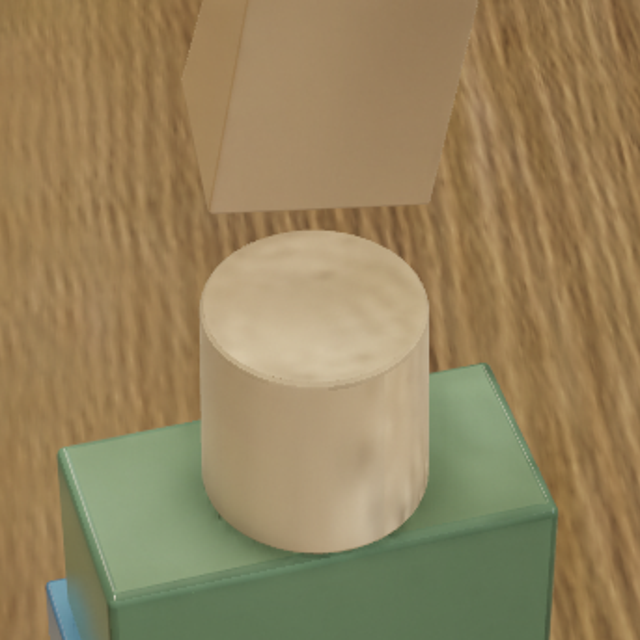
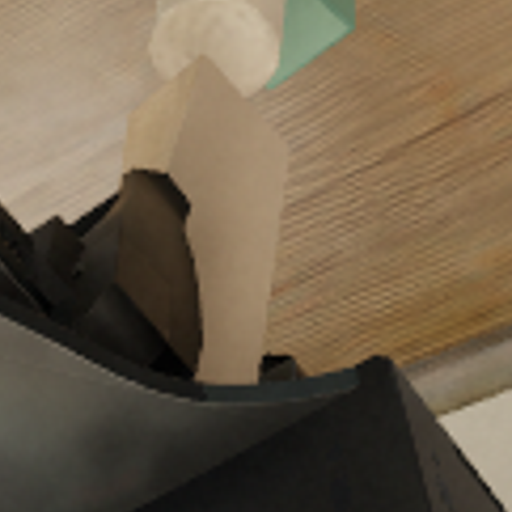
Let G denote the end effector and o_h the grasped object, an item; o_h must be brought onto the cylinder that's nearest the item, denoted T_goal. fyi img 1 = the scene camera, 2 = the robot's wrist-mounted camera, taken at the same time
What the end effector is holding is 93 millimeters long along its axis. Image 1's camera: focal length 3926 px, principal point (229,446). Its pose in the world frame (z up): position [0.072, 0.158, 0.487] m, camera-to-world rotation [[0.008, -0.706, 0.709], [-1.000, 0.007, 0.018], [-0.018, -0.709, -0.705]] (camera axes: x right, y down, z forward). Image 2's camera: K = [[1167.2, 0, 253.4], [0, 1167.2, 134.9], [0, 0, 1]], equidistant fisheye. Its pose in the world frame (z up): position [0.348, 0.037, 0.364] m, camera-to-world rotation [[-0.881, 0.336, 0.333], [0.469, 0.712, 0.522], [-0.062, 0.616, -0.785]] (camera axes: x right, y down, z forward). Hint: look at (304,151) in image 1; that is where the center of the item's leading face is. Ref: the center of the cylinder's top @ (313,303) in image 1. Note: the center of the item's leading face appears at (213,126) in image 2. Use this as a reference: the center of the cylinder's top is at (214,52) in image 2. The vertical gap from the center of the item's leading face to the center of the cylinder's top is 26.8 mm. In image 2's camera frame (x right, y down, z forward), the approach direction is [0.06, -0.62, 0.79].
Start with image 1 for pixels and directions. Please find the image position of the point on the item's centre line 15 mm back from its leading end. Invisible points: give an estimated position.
(326,69)
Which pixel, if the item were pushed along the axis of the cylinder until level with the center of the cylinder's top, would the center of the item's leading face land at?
(305,313)
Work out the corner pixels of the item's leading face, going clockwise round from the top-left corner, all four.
(179,98), (396,89), (429,206), (208,217)
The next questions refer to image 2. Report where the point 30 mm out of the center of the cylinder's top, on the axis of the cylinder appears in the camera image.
(201,135)
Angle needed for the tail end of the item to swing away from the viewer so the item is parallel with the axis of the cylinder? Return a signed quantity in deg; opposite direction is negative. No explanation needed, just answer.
13.0
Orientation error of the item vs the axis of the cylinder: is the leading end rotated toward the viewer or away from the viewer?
away
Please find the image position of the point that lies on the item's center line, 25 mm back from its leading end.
(206,183)
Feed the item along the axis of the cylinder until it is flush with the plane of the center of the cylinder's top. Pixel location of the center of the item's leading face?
(223,53)
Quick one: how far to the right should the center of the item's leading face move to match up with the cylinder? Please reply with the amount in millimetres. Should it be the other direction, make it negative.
-2
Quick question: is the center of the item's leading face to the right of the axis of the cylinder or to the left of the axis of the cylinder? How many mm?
2 mm right
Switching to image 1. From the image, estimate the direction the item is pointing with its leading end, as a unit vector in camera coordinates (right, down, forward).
[-0.16, 0.59, 0.79]
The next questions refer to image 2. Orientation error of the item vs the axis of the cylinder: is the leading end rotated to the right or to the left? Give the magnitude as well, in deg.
0.7° left
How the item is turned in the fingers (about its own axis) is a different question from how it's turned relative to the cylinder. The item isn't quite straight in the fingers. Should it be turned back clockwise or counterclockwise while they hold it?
It should be turned back clockwise, 5.7 degrees.
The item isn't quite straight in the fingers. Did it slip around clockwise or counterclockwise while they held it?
It slipped around counterclockwise, 5.7 degrees.
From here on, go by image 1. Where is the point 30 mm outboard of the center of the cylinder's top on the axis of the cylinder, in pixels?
(313,121)
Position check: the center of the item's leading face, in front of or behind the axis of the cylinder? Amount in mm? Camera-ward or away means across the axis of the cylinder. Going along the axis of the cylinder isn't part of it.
2 mm in front
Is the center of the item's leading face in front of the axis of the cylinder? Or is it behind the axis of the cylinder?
in front
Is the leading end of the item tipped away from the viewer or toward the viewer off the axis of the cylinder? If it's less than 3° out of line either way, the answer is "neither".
away
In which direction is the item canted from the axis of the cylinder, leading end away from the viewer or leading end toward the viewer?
away
